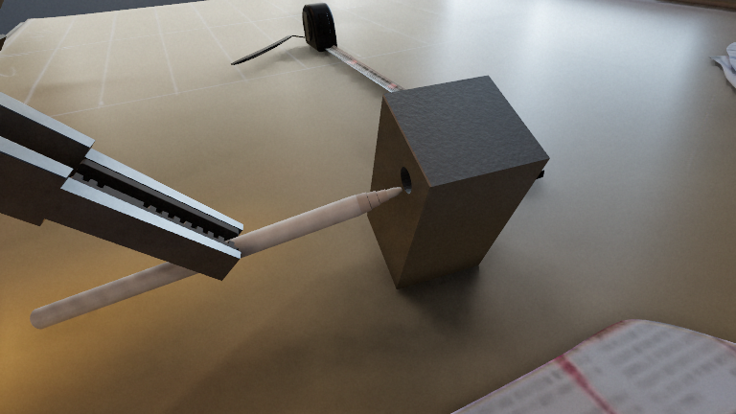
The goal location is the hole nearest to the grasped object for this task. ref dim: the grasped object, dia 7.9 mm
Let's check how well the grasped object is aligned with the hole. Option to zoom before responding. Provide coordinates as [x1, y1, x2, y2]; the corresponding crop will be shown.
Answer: [320, 110, 440, 230]
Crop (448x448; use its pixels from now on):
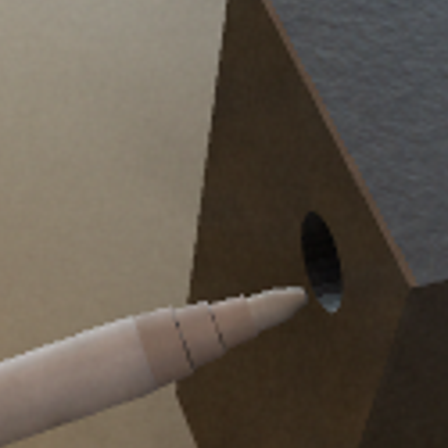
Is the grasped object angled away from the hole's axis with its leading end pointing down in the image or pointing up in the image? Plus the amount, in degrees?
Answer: 6° up
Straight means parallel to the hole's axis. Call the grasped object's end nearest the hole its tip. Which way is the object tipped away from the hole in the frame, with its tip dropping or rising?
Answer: rising
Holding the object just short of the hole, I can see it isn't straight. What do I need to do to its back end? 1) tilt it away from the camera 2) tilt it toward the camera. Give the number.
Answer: 2
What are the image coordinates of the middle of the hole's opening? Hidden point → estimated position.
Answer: x=321, y=261
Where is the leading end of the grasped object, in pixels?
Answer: x=308, y=295
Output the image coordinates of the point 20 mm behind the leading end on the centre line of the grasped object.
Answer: x=117, y=363
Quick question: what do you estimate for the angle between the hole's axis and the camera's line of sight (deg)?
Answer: 70
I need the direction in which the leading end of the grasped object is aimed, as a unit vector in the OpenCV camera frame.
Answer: [0.94, -0.34, -0.02]
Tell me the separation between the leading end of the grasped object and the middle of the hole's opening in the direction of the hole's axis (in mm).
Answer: 1.9
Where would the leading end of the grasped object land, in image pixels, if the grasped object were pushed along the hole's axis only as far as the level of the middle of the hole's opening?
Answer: x=326, y=290
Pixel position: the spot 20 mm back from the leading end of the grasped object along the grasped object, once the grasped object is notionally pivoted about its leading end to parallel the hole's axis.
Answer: x=114, y=341
